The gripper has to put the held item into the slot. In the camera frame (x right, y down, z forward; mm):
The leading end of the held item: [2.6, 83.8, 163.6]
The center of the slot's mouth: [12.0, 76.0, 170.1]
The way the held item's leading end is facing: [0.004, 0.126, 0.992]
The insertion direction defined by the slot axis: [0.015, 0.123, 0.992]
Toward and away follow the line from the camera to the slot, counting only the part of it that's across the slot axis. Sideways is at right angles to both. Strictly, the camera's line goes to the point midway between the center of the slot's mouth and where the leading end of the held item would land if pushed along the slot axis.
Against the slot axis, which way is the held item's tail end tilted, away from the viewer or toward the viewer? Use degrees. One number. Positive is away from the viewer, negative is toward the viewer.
0
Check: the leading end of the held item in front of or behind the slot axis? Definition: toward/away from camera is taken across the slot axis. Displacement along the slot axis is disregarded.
Behind
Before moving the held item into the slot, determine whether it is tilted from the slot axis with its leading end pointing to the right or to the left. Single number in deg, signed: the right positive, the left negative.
-1
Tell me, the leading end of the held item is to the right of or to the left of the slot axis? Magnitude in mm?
10 mm left
